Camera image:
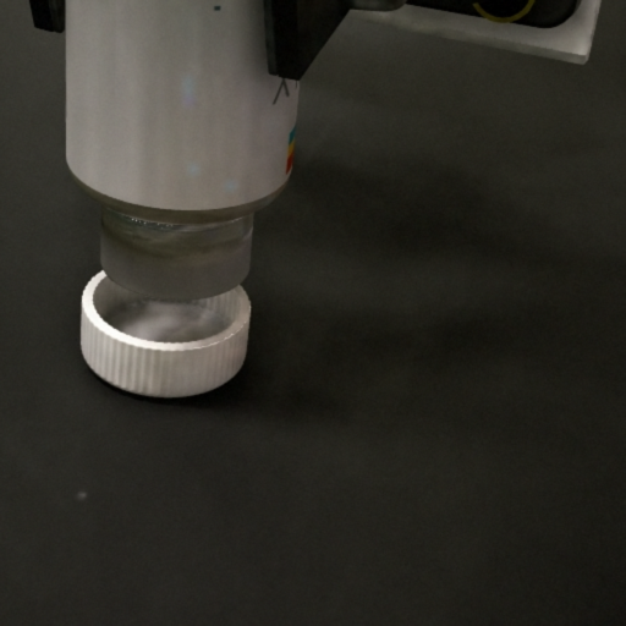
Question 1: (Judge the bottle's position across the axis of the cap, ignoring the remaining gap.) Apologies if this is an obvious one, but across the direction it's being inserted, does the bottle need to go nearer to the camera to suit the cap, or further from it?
nearer
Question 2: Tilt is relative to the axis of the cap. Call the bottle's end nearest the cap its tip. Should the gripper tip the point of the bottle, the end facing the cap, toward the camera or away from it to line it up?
Away from it
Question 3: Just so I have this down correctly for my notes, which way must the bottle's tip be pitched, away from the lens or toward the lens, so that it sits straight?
Away
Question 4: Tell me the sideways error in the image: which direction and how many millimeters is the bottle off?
Right, 1.4 mm
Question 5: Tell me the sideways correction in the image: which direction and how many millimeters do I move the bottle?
Left, 1.4 mm
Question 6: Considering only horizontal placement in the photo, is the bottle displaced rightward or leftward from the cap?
It's displaced rightward.
